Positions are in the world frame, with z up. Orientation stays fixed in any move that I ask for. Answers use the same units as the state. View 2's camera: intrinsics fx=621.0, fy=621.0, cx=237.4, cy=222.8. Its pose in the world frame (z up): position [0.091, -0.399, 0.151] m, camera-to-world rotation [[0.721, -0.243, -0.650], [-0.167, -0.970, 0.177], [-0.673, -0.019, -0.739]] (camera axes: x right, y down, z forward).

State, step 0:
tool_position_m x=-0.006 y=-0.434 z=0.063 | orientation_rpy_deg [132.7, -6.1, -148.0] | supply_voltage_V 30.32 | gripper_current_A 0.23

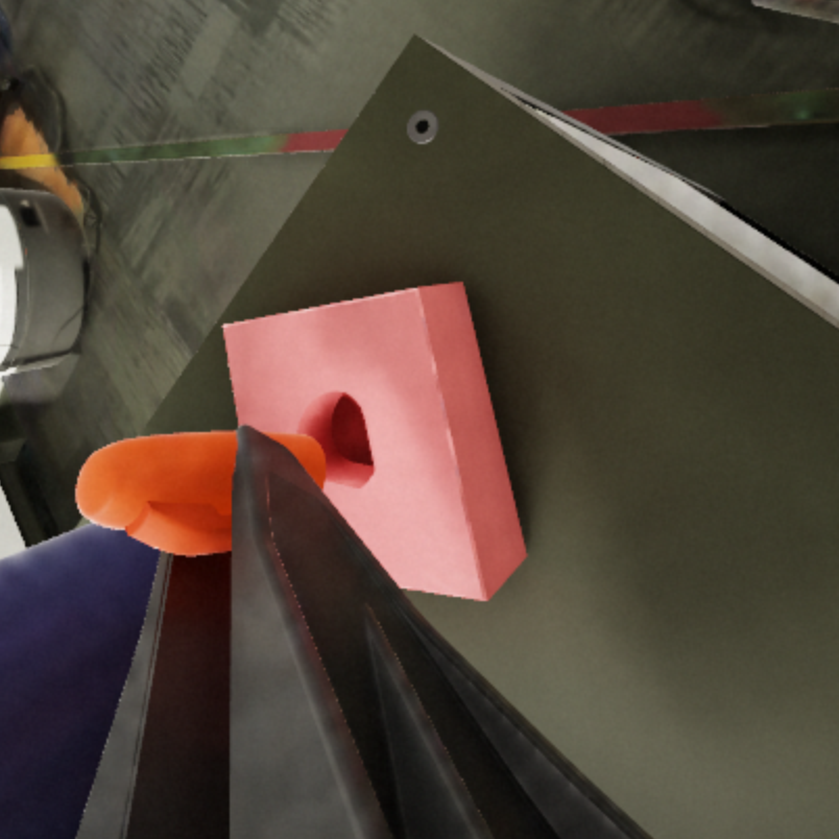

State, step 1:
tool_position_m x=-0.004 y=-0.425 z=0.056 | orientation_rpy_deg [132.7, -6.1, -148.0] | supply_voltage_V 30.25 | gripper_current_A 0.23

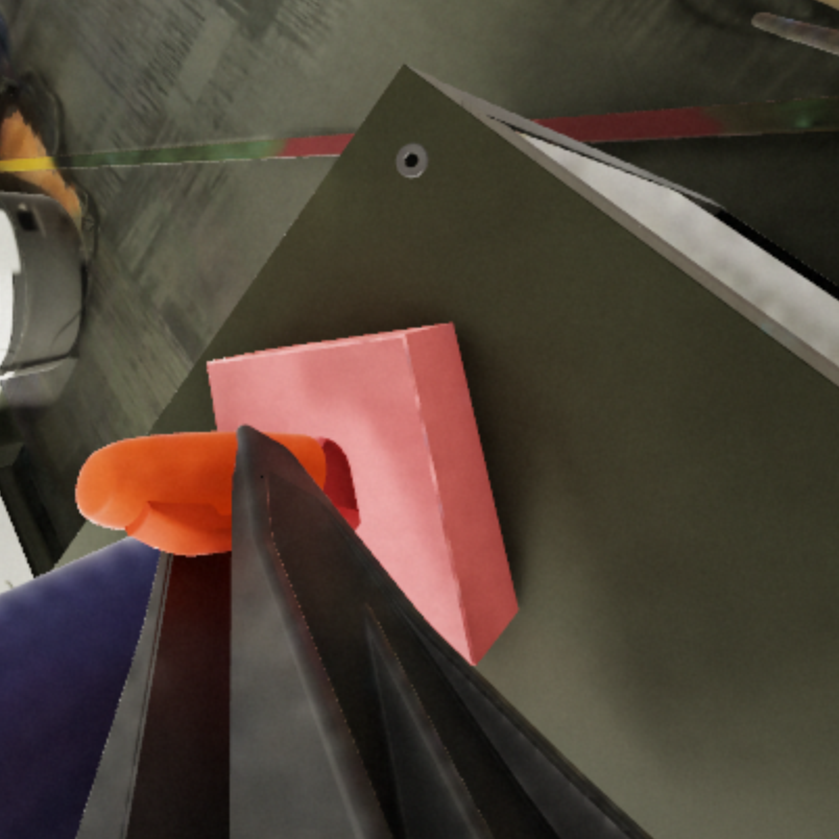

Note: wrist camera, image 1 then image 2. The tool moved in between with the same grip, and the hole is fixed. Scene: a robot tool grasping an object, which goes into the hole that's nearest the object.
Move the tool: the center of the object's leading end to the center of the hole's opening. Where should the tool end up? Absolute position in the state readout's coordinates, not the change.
x=-0.010 y=-0.430 z=0.041
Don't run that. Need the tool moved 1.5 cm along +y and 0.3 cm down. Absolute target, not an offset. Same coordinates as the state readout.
x=-0.004 y=-0.410 z=0.053
